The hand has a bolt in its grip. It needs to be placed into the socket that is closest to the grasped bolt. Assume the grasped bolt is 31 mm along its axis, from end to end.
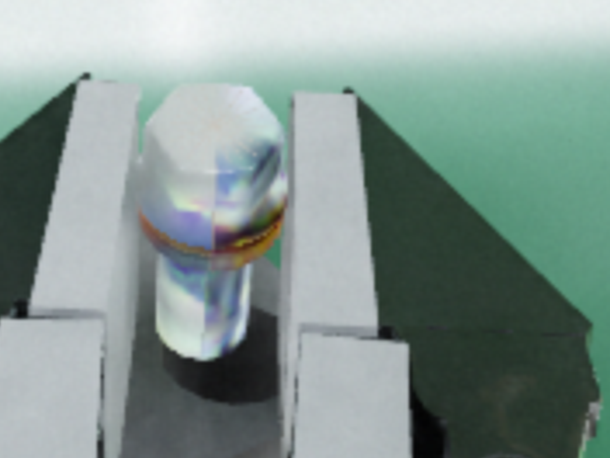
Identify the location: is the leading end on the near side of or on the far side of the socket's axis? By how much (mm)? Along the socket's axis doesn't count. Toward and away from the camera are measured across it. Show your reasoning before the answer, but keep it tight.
Leading end at [200, 325], socket at [232, 351]
Gap along the axis ≈ 1.5 mm
Pushed straight in, it lands at [200, 337]
Its miss has a component of 11.2 px to the far side
Scale that way ≈ 6.43 px/mm
Offset = 11.2 / 6.43 = 1.7 mm
Answer: 1.7 mm to the far side
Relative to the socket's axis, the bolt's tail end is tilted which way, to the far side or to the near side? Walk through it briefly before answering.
If it were straight, the bolt would be seen about 49° from end-on
It's seen about 37° from end-on
Its tail end leans 49 - 37 = 12° to the near side, so its leading end points to the far side
Answer: Near side
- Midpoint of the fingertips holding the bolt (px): [211, 211]
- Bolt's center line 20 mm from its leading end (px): [209, 201]
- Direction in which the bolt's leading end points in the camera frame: [-0.01, 0.78, 0.62]
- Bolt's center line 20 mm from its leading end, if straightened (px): [211, 170]
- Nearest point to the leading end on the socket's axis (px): [233, 340]
